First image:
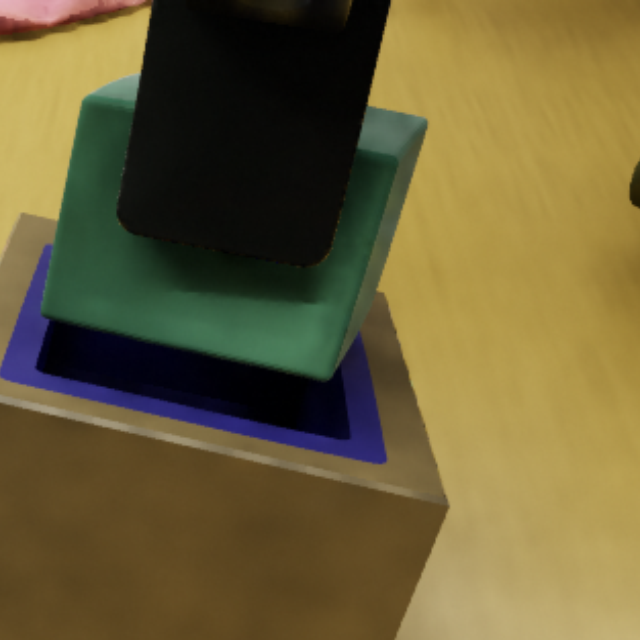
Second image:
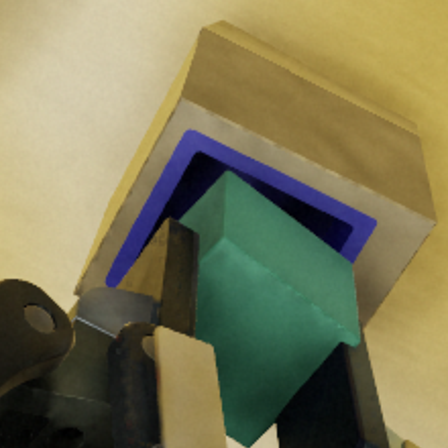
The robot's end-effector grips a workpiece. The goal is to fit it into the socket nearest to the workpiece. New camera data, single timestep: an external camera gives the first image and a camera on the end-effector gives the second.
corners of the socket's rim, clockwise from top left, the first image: x=68, y=255, x=330, y=313, x=356, y=444, x=34, y=371
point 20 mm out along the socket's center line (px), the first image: x=240, y=182
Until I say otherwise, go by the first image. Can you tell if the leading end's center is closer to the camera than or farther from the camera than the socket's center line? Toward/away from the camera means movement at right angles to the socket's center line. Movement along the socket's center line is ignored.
farther
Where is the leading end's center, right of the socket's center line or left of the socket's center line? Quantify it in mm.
right, 1 mm
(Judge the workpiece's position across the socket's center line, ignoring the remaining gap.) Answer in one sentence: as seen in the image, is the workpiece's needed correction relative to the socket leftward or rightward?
Its needed correction is leftward.
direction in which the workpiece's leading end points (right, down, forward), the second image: [-0.05, -0.35, 0.93]
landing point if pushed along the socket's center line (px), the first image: x=207, y=338
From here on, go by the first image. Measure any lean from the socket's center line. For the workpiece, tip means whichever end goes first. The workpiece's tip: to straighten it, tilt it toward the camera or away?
Away, by 3.7°.
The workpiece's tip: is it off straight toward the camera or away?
Toward, by 3.7°.
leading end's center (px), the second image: x=240, y=269
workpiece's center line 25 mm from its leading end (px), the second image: x=241, y=347
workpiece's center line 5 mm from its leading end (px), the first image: x=222, y=277
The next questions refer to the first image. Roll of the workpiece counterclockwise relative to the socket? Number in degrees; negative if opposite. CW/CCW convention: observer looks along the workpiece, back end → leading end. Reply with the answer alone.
-13.9
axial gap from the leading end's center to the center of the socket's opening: 3 mm
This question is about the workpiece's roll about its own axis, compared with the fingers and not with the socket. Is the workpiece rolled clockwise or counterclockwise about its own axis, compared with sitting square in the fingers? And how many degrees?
clockwise, 7.6°
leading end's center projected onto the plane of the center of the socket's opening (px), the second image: x=241, y=261
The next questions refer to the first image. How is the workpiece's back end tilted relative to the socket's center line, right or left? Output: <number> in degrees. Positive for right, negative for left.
-2.7
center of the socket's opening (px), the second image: x=239, y=254
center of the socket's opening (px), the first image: x=196, y=339
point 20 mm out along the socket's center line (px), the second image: x=231, y=313
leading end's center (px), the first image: x=213, y=316
